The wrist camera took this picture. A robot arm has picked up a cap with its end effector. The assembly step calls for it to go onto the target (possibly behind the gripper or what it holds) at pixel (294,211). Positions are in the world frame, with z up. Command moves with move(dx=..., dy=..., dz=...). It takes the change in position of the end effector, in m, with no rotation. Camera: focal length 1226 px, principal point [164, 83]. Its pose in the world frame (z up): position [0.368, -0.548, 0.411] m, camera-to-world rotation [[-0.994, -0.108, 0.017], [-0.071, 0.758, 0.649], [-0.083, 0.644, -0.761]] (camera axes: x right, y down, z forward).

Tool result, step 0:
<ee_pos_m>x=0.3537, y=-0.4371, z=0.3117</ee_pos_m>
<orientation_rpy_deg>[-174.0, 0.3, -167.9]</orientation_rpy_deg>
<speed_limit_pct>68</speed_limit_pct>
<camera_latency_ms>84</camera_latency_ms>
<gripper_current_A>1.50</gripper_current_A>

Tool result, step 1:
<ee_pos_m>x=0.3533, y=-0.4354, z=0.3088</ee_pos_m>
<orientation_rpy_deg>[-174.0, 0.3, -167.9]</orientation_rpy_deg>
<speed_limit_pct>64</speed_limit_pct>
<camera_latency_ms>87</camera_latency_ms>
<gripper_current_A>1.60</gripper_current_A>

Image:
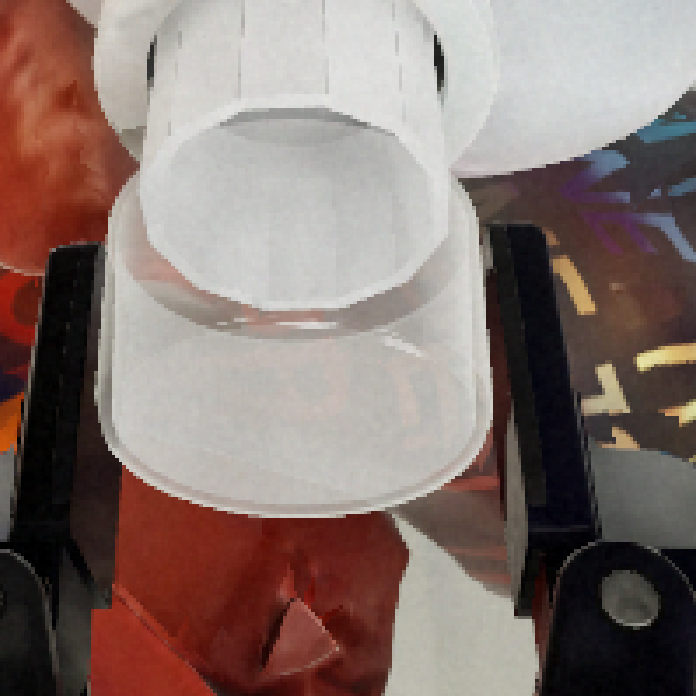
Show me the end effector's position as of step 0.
x=0.3537, y=-0.4371, z=0.3117

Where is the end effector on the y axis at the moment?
-0.4354

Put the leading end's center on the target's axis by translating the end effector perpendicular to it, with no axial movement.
move(dx=-0.0004, dy=-0.0004, dz=0.0000)
